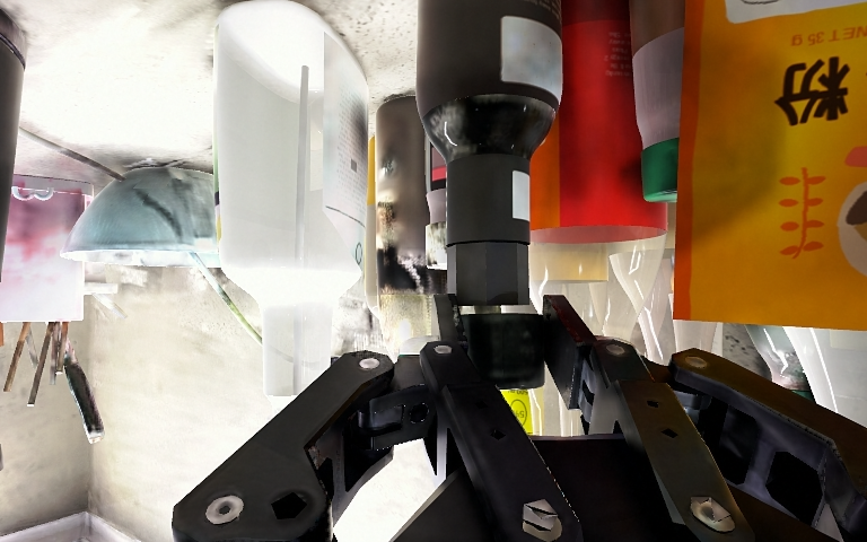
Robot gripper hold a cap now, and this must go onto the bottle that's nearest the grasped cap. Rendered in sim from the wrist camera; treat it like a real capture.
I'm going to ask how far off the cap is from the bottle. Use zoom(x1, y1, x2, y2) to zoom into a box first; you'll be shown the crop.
zoom(400, 280, 580, 460)
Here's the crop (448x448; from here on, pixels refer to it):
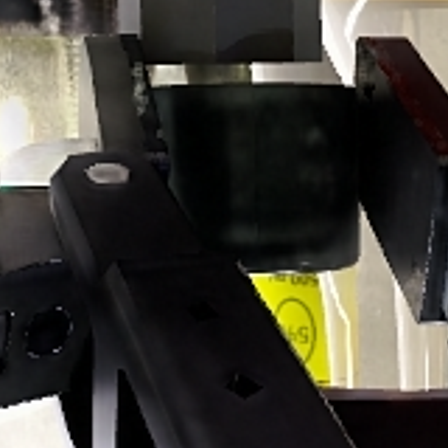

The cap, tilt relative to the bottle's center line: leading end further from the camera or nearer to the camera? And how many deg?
4° further

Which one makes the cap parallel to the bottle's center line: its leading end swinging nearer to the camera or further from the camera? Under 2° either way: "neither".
nearer

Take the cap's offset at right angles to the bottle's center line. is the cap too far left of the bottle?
no

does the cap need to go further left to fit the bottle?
yes

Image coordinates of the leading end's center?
[236, 87]

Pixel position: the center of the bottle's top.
[219, 63]

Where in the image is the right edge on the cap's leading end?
[359, 85]

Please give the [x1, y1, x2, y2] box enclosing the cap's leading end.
[119, 82, 356, 92]

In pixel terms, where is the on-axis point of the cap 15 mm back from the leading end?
[240, 196]

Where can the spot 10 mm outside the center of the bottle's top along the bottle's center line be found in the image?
[220, 134]

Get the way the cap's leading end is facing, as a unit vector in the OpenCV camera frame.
[-0.01, -0.99, 0.13]

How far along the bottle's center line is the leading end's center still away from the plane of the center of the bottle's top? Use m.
0.003 m

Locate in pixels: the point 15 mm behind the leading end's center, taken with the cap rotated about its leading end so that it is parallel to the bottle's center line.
[238, 195]

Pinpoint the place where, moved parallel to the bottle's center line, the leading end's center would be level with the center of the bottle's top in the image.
[236, 63]
